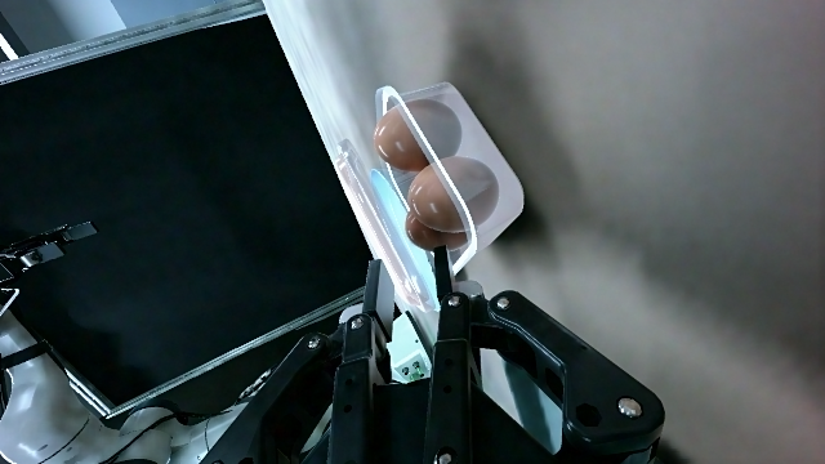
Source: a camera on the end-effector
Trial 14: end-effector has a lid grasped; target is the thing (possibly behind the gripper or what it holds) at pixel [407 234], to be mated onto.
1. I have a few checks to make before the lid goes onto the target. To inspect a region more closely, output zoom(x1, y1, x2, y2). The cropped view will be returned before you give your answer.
zoom(260, 130, 530, 400)
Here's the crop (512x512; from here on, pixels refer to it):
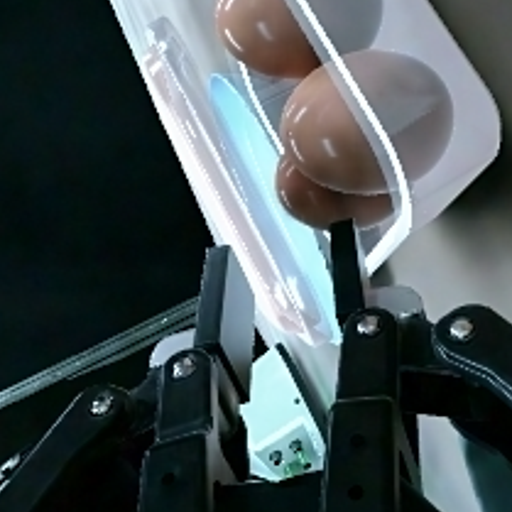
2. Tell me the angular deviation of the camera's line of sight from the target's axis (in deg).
79
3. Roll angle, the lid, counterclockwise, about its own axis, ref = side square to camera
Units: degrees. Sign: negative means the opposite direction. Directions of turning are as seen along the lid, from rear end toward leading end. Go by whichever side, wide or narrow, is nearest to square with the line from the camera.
+6
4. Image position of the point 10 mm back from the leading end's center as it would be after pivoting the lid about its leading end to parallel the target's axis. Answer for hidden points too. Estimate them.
[215, 202]
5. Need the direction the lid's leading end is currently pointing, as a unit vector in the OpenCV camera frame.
[0.88, -0.46, 0.15]
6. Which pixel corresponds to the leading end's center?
[243, 190]
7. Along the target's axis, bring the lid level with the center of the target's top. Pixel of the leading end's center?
[269, 178]
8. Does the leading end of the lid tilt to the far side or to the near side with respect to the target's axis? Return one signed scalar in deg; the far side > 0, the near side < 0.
-3
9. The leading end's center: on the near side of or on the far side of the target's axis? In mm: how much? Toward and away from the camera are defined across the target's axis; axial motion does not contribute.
Can't tell exactly from this view: probably between 14.0 mm to the near side and 5.0 mm to the far side. A closer look or another angle would help.
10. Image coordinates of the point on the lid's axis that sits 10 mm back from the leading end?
[216, 204]
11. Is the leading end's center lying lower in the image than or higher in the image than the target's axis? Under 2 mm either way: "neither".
Higher
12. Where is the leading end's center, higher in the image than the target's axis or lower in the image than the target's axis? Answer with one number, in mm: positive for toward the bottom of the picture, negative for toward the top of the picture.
-7.7
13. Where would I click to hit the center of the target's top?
[279, 198]
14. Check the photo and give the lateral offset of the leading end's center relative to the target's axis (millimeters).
7.7
